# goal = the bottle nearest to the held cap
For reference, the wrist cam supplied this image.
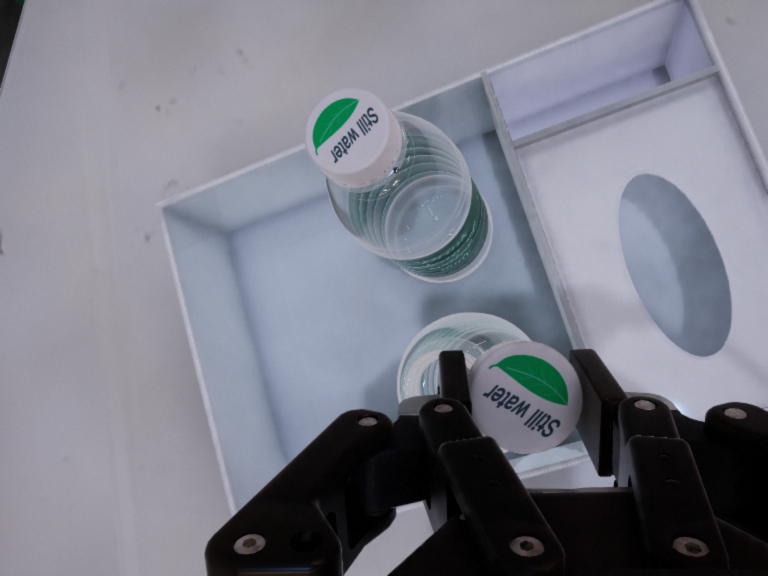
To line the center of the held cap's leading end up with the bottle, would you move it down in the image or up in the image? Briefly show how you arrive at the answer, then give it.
Leading end at (518, 394), bottle at (442, 389)
Gap along the axis ≈ 6.1 mm
Pushed straight on, it lands at (519, 393)
Its miss has a component of 4.1 px down in the image
Scale that way ≈ 3.19 px/mm
Offset = 4.1 / 3.19 = 1.3 mm
Answer: up
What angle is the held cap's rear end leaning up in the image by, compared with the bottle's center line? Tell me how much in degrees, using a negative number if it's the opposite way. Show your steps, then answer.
Leading end at (518, 394)
10 mm back along its center line: (523, 396)
If it were straight, that would be at (516, 395)
The difference has a component of 0.6 px down in the image
At about 3.5 px/mm, that's 0.6 / 3.5 = 0.2 mm
Its rear end leans asin(0.2 / 10) = 1° that way, so its leading end points up in the image
Answer: -1
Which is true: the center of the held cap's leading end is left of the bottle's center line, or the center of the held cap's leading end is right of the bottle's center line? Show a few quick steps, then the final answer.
Leading end at (518, 394), bottle at (442, 389)
Gap along the axis ≈ 6.1 mm
Pushed straight on, it lands at (519, 393)
Its miss has a component of 77.4 px right
Scale that way ≈ 3.16 px/mm
Offset = 77.4 / 3.16 = 24.5 mm
Answer: right
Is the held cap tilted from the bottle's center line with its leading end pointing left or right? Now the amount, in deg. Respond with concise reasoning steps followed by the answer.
Leading end at (518, 394)
10 mm back along its center line: (523, 396)
If it were straight, that would be at (516, 395)
The difference has a component of 7.4 px right
At about 3.52 px/mm, that's 7.4 / 3.52 = 2.1 mm
Its rear end leans asin(2.1 / 10) = 12° that way, so its leading end points left
Answer: left, 12°
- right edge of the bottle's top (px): (482, 389)
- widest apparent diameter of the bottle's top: 80 px
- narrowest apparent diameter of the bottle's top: 78 px
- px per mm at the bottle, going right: 3.1
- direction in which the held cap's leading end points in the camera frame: [0.04, 0.11, 0.99]
